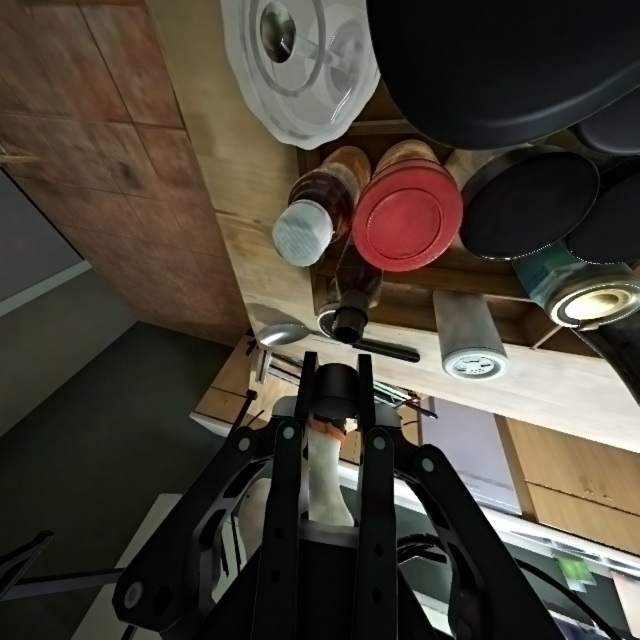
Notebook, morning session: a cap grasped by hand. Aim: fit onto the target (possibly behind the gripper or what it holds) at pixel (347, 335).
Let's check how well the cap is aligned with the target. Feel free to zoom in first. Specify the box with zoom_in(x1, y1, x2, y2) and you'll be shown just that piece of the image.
zoom_in(280, 300, 400, 420)
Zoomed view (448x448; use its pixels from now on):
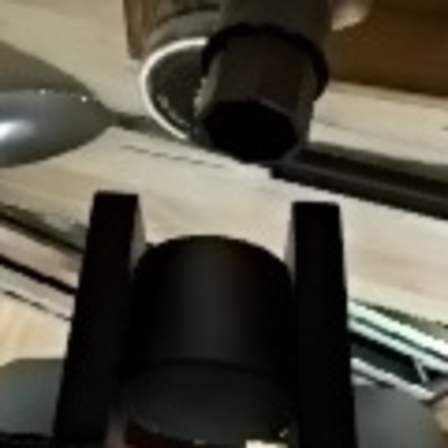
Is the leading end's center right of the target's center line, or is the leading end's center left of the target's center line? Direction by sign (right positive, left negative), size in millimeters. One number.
-0.2
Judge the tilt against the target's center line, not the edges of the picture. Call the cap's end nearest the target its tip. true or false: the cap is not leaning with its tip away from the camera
false
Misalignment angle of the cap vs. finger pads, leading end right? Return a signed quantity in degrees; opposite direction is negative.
0.3
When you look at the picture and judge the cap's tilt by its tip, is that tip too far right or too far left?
The tip is too far left.
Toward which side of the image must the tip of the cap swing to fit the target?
Right
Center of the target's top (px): [250, 131]
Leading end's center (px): [213, 282]
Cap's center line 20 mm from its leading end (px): [205, 406]
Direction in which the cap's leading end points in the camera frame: [0.11, -0.68, 0.72]
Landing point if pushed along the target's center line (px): [249, 129]
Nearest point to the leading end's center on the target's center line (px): [214, 283]
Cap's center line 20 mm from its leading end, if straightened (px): [183, 406]
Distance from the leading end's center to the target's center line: 0.4 mm
